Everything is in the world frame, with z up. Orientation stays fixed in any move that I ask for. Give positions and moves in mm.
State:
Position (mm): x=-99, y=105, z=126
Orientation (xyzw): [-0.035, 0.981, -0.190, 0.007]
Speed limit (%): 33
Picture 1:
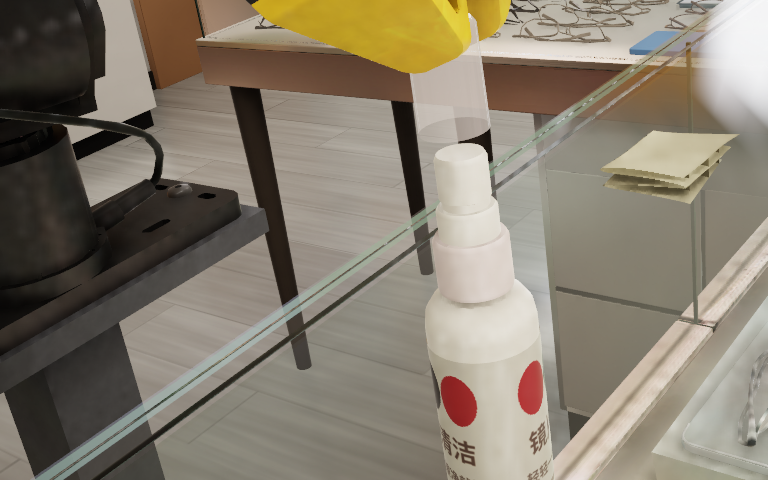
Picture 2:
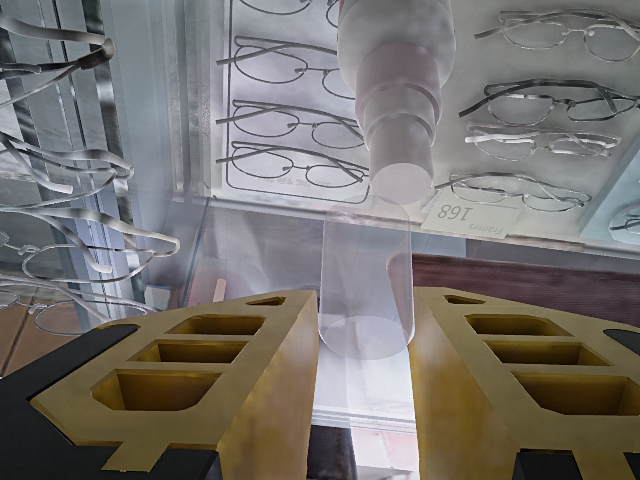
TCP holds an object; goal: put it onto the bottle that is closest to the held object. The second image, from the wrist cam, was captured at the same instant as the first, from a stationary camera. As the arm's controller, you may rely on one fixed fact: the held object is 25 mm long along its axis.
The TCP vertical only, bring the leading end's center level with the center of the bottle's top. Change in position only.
x=0, y=0, z=-8
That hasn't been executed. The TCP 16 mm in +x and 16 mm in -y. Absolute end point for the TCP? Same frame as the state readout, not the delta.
x=-83, y=89, z=126
